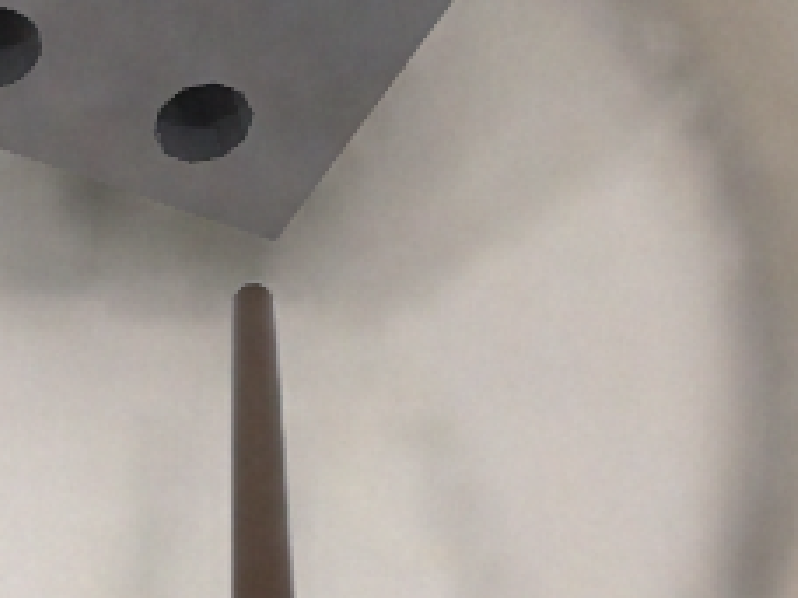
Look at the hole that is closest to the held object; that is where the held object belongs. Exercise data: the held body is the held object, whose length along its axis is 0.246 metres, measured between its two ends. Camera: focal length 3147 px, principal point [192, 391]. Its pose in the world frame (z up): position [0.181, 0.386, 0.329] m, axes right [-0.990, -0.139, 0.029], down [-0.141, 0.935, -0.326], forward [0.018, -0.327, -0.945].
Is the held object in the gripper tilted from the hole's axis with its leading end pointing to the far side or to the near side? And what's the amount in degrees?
12° to the far side
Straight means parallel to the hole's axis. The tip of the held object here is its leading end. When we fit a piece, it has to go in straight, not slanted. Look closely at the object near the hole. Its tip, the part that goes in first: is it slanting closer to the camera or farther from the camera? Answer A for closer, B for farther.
B
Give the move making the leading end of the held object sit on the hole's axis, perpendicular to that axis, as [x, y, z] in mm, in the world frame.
[0.8, -0.5, 1.5]
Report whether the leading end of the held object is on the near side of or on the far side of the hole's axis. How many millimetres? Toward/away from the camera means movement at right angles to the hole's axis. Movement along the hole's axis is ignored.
2 mm to the far side
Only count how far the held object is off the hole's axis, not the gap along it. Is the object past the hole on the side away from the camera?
Yes
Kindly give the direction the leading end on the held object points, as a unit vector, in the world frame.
[0.10, -0.80, -0.60]
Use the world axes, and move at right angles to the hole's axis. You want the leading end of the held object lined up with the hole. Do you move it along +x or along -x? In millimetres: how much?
1 mm +x
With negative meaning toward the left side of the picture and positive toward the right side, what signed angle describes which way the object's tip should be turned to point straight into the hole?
-7°
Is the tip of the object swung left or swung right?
It's swung right.
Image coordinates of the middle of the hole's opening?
[203, 123]
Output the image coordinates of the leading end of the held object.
[253, 293]
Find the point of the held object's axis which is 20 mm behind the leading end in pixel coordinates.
[257, 419]
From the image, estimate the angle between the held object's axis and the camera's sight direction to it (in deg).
33
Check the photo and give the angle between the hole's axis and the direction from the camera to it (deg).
41
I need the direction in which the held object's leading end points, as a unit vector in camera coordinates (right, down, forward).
[0.00, -0.56, 0.83]
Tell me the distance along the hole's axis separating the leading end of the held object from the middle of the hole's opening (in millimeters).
22
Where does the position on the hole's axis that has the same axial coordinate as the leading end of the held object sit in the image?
[246, 280]
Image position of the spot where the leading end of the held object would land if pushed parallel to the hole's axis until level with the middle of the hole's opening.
[210, 136]
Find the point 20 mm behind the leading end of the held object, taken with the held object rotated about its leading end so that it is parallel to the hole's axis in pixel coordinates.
[296, 449]
